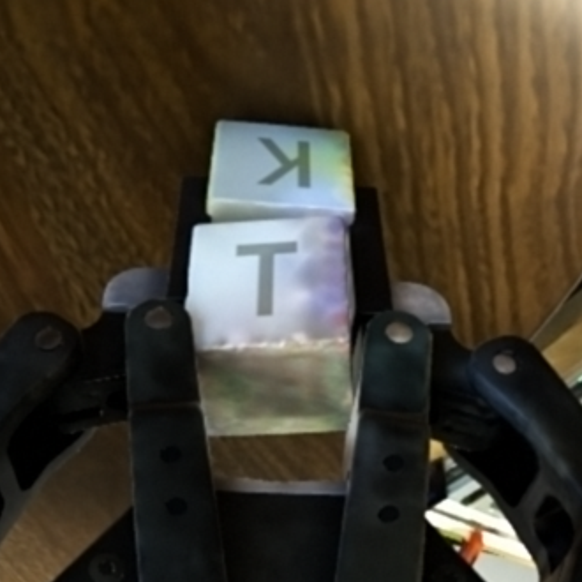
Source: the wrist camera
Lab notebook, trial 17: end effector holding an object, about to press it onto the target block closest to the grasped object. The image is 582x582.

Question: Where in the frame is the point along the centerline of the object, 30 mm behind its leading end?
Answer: [272, 390]
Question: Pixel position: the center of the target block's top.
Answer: [275, 259]
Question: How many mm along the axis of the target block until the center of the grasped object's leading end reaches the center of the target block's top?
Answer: 3 mm
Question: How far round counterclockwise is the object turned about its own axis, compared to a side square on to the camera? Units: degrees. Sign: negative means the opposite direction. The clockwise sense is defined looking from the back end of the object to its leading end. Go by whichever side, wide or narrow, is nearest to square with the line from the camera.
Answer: 7
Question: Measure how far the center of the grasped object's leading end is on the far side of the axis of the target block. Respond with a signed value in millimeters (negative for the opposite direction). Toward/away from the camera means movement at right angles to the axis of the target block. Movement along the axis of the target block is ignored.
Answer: 0
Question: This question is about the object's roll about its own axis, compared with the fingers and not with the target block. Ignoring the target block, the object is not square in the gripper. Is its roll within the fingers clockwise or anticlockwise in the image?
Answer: Anticlockwise
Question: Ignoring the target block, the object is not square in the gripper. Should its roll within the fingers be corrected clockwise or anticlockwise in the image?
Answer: Clockwise
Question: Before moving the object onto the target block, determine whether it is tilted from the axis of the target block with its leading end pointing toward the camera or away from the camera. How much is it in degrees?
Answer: Toward, 4°
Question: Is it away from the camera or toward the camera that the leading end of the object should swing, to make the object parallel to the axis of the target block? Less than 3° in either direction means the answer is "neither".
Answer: Away
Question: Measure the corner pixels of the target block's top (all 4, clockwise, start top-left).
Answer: [206, 199], [356, 211], [337, 312], [202, 302]
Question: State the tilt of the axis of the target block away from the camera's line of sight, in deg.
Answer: 44°
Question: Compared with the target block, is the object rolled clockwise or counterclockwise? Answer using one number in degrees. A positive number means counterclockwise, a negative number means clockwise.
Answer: 10
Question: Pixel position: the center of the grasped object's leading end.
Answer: [275, 268]
